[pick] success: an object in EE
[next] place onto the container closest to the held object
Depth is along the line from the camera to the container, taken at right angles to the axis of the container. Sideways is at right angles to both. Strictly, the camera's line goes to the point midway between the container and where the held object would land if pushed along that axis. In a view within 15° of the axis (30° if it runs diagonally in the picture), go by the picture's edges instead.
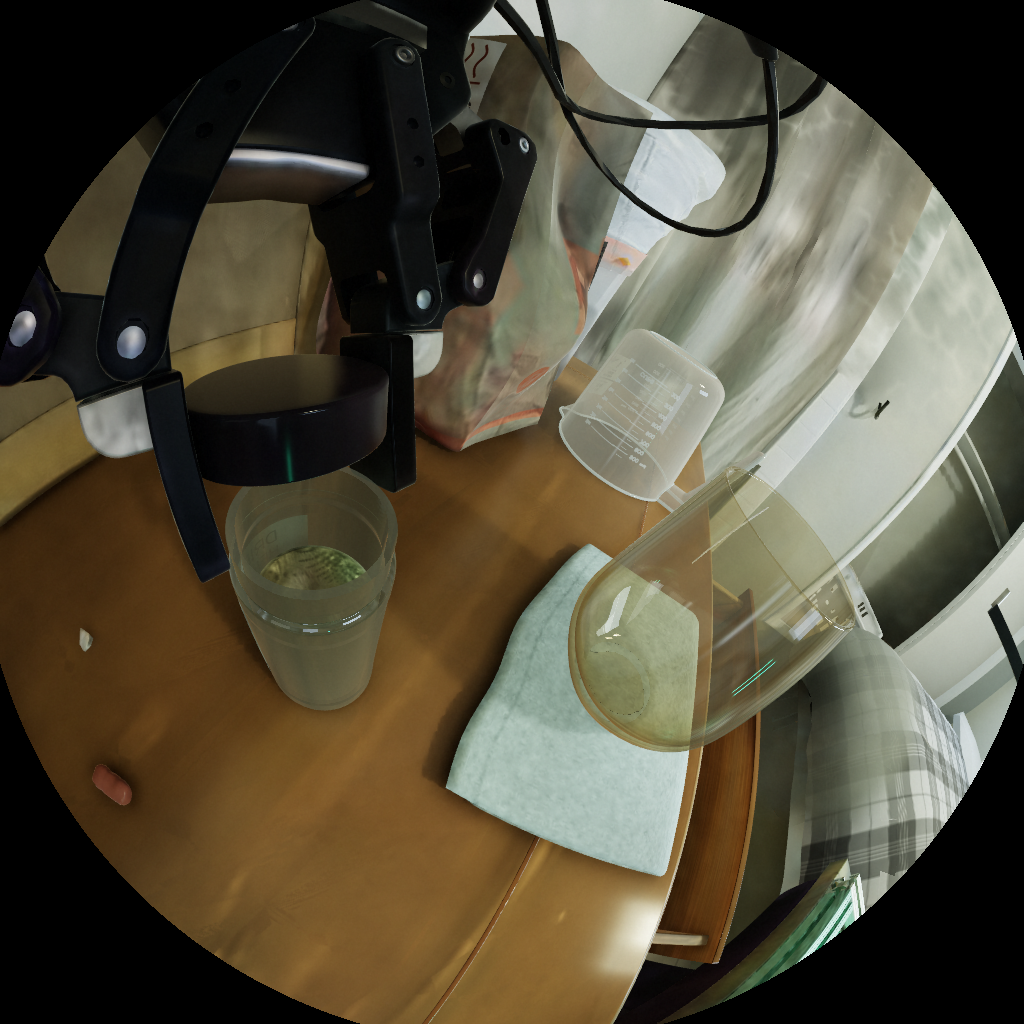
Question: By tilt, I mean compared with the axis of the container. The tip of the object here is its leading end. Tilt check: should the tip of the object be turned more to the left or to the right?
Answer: left
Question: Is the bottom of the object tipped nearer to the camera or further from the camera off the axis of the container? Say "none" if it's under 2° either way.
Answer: Nearer
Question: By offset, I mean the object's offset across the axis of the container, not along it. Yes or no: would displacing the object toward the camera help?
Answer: Yes
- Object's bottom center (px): (285, 431)
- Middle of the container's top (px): (311, 519)
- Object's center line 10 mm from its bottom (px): (282, 385)
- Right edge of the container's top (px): (396, 515)
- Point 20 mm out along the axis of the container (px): (313, 443)
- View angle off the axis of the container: 41°
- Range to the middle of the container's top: 8.1 cm
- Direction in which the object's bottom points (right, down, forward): [-0.19, 0.82, 0.55]
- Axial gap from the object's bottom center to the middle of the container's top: 13 mm
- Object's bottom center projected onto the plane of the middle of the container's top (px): (285, 478)
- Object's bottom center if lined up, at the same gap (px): (312, 473)
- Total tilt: 15°
